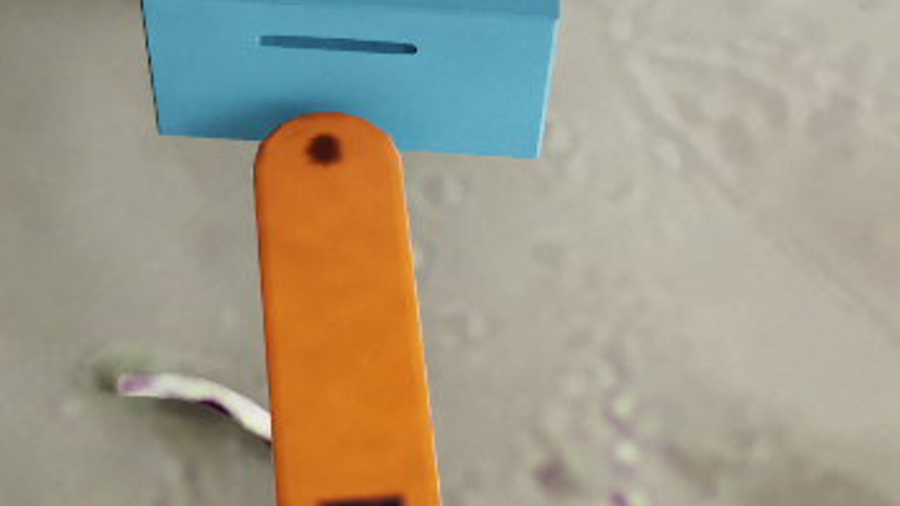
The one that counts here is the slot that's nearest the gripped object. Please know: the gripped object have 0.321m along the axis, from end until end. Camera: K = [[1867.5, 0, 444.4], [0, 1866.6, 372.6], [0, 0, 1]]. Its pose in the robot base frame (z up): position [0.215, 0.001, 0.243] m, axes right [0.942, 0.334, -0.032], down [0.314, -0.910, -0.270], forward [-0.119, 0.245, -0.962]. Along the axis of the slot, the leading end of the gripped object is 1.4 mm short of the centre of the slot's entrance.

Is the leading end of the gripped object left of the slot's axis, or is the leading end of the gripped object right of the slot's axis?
Left
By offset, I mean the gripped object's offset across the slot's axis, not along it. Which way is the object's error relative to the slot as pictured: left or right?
Left
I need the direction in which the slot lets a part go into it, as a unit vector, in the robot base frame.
[-0.29, 0.92, -0.28]
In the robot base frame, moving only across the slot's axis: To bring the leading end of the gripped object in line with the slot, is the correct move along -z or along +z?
+z
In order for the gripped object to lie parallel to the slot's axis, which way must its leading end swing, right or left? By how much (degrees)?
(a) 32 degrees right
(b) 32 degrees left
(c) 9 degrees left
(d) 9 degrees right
d
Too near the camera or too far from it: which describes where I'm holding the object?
Too far from it.
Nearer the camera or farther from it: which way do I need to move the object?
Nearer the camera.
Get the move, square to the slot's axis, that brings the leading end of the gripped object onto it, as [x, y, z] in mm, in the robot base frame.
[1.3, 3.0, 8.3]
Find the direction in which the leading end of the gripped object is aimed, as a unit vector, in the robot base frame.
[-0.43, 0.88, -0.20]
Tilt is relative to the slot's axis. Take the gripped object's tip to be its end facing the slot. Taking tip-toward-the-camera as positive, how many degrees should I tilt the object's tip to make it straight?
-3 degrees
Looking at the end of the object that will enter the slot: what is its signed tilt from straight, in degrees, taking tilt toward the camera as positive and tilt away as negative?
3°
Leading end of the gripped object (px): (321, 113)
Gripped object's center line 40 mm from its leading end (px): (356, 474)
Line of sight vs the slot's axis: 48 degrees
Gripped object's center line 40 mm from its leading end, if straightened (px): (285, 460)
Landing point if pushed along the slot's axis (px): (322, 102)
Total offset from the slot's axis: 8.9 mm
